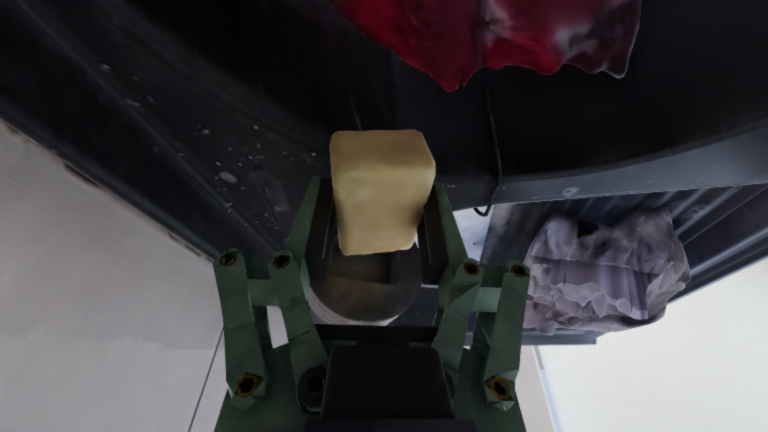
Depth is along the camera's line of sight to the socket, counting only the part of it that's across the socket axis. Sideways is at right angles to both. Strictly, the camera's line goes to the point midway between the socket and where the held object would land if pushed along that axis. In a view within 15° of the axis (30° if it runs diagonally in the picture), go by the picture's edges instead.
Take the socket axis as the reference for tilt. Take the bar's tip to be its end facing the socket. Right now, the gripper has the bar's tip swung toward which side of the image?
Right

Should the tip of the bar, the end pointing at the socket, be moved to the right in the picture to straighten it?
No

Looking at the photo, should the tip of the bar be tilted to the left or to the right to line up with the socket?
To the left.

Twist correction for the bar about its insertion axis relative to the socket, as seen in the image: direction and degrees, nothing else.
clockwise 11°

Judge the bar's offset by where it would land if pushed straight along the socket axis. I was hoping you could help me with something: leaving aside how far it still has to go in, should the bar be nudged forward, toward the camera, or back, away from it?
forward

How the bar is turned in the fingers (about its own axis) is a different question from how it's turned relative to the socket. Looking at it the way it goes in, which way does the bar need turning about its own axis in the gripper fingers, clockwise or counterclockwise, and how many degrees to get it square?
10° clockwise

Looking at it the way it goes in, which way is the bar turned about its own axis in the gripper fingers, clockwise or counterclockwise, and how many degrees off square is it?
10° counterclockwise

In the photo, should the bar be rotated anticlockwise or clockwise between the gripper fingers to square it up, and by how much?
It should be rotated 10° clockwise between the fingers.
